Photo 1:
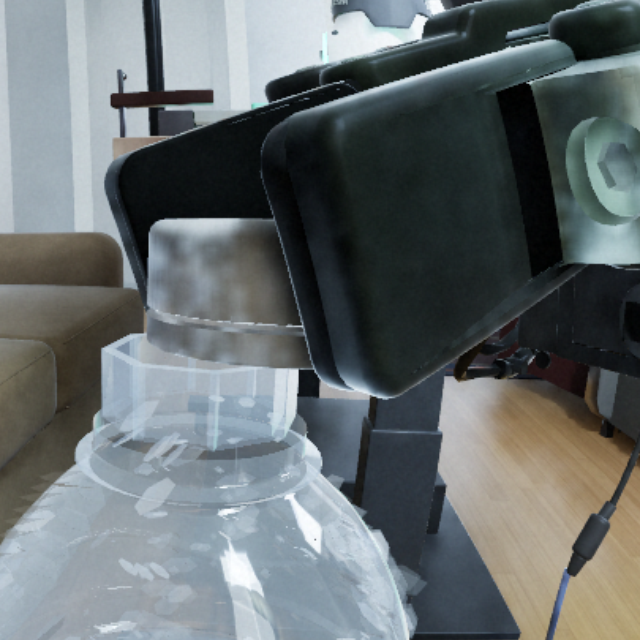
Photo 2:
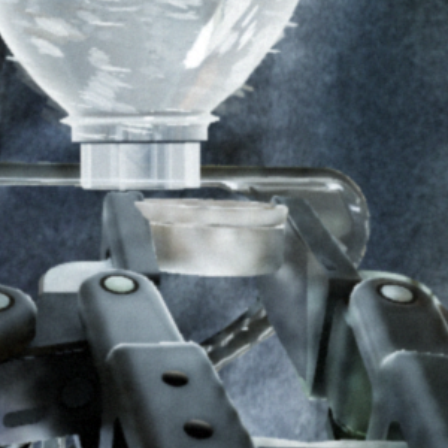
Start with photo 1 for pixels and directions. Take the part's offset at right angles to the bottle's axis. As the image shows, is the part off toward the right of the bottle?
Yes
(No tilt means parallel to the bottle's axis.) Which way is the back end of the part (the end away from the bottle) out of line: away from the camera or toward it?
Away from the camera
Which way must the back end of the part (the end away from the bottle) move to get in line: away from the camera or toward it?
Toward it
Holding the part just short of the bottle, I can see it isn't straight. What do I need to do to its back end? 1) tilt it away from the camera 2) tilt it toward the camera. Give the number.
2
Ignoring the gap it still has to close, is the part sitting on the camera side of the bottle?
Yes
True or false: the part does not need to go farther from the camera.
False
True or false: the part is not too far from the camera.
True
